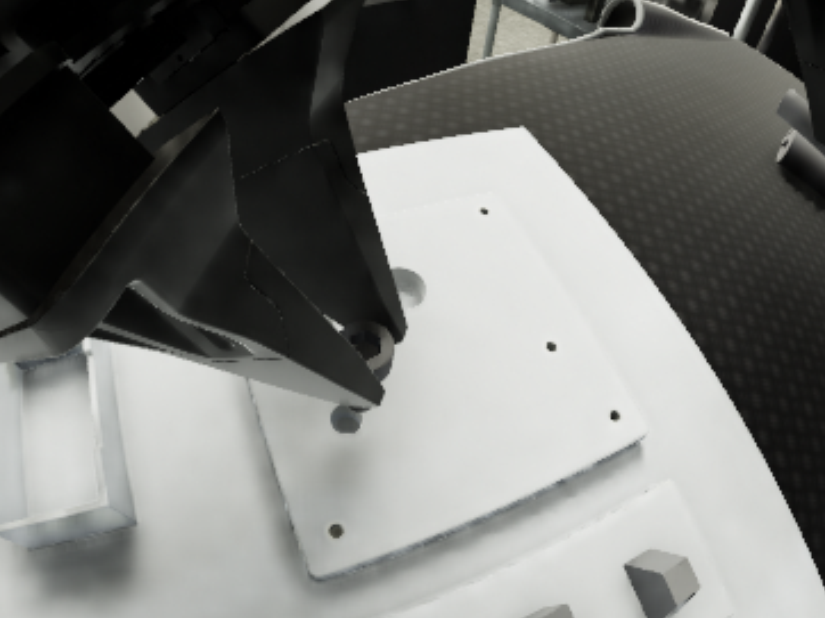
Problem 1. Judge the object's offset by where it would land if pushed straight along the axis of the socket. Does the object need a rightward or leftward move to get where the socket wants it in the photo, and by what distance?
Leftward, 4 mm
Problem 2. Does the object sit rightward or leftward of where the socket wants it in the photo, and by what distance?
Rightward, 4 mm
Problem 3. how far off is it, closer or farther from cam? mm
farther, 1 mm
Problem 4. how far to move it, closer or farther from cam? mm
closer, 1 mm
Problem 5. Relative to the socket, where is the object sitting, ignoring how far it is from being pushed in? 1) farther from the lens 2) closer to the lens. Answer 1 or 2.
1
